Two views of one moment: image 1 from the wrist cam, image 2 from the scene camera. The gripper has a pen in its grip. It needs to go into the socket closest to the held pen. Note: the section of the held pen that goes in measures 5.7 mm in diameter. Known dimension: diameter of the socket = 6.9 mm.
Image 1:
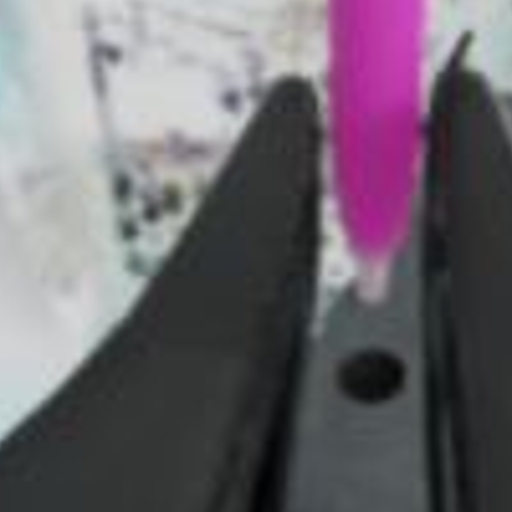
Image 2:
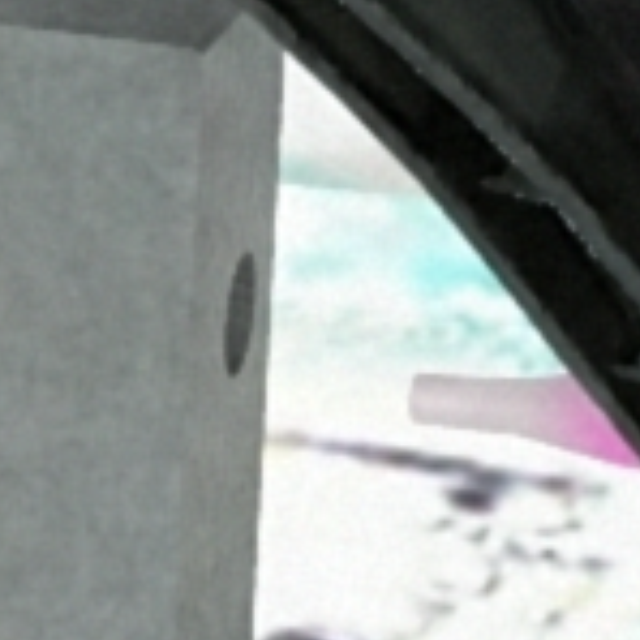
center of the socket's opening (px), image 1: [371, 375]
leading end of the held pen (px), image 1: [371, 290]
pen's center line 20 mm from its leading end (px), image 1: [373, 177]
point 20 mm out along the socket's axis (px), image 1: [361, 261]
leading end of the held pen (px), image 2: [415, 398]
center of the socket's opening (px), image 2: [240, 314]
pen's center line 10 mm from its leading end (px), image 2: [591, 413]
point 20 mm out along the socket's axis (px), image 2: [600, 360]
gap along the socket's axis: 9.7 mm
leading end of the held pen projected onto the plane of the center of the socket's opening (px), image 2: [242, 376]
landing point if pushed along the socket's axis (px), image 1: [375, 343]
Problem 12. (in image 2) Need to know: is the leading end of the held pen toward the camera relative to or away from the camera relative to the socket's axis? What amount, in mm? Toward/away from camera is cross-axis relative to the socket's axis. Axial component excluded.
away, 2.8 mm
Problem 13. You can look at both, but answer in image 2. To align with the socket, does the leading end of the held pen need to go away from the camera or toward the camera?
toward
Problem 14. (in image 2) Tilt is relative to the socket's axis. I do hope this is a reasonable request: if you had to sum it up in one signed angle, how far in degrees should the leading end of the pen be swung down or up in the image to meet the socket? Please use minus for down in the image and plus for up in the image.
+2°
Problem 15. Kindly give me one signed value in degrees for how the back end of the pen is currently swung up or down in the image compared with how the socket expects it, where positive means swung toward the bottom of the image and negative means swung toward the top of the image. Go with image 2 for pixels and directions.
-2°
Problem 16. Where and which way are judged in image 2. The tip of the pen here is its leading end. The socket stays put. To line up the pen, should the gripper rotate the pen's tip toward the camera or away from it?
Rotate the tip 6° toward the camera.
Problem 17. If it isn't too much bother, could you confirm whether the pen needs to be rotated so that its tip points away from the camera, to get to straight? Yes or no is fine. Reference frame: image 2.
No
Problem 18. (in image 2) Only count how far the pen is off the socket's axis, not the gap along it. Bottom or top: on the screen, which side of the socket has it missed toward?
bottom
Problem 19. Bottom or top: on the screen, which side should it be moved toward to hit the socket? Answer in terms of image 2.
top
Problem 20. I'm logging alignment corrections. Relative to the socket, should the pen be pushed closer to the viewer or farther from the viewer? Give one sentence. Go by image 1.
It should be pushed closer to the viewer.
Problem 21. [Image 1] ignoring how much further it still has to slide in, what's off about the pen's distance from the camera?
it's too far
